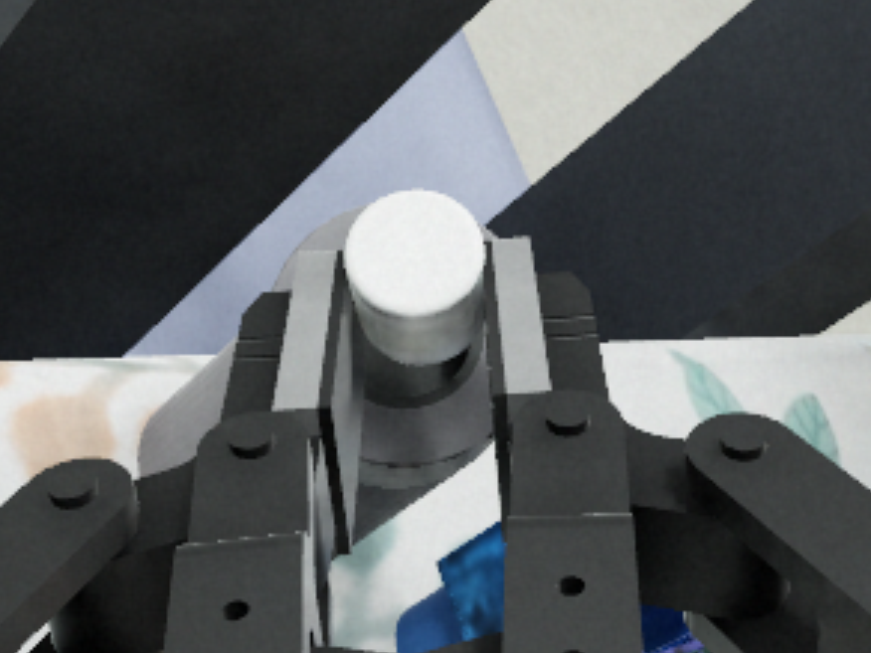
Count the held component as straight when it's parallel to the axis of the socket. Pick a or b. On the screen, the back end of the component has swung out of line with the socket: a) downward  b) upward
b

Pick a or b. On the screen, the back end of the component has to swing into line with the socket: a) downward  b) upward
a

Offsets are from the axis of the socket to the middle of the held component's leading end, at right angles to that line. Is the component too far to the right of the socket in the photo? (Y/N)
Y

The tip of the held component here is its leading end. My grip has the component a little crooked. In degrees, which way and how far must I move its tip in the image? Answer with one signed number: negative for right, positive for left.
8°

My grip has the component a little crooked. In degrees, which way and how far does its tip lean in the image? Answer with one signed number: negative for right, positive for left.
-8°
